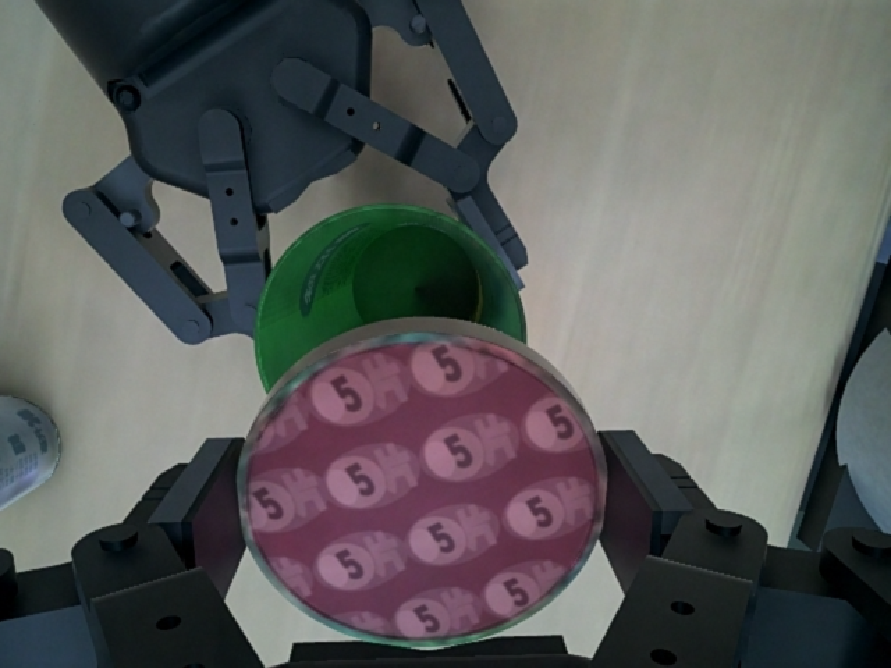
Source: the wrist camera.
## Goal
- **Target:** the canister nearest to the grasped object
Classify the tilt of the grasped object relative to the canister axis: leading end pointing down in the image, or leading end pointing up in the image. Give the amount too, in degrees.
up, 14.1°
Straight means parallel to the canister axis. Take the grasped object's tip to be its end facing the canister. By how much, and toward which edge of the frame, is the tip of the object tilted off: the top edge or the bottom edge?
14.1° toward the top edge
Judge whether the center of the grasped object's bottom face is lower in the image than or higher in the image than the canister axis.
lower
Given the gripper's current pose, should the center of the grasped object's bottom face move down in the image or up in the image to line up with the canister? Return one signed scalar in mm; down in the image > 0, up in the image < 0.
-23.1
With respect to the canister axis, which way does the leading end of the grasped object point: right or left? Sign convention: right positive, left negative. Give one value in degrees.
-0.7
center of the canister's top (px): (390, 342)
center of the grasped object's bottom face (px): (423, 481)
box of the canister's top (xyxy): [252, 203, 527, 474]
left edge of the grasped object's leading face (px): (244, 484)
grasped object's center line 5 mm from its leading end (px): (423, 496)
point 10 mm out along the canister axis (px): (388, 348)
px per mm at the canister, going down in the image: 4.1
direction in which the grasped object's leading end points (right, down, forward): [-0.03, -0.37, 0.93]
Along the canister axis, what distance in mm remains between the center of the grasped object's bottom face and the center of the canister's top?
Can't tell exactly when looking along the axis: probably 30 to 49 mm. A side view would settle it.
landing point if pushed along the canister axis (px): (424, 434)
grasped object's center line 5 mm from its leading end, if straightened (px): (423, 490)
